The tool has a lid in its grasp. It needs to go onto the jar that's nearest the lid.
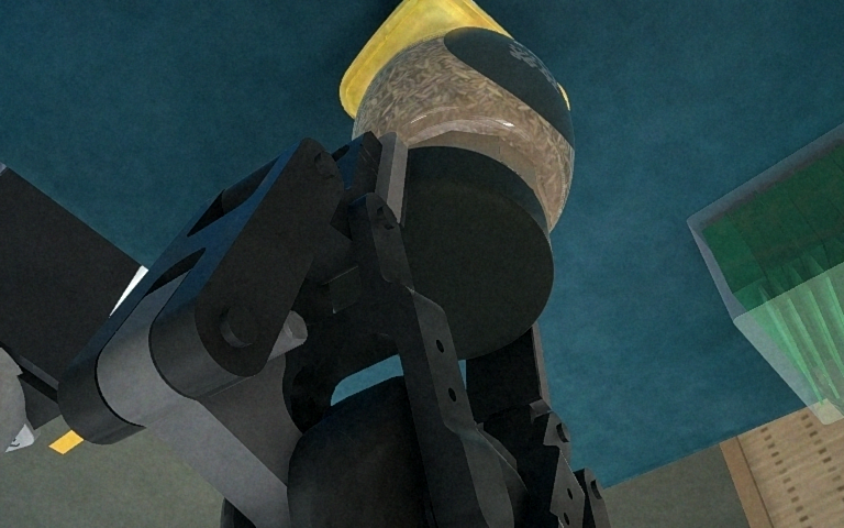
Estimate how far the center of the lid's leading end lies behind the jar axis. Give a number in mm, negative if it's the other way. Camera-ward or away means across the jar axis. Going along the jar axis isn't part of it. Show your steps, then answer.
Leading end at x=438, y=240, jar at x=461, y=233
Gap along the axis ≈ 16.9 mm
Pushed straight on, it lands at x=439, y=208
Its miss has a component of 23.8 px toward the viewer
Scale that way ≈ 2.64 px/mm
Offset = 23.8 / 2.64 = 9.0 mm
Answer: -9.0
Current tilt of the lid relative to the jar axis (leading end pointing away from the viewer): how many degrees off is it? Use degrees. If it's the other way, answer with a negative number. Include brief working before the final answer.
If it were straight, the lid would be seen about 35° from end-on
It's seen about 36° from end-on
Its back end leans 36 - 35 = 1° away from the viewer, so its leading end points toward the viewer
Answer: -1
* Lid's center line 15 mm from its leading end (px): x=436, y=272
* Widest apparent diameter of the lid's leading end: 216 px
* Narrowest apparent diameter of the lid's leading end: 175 px
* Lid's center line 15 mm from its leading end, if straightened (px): x=436, y=271
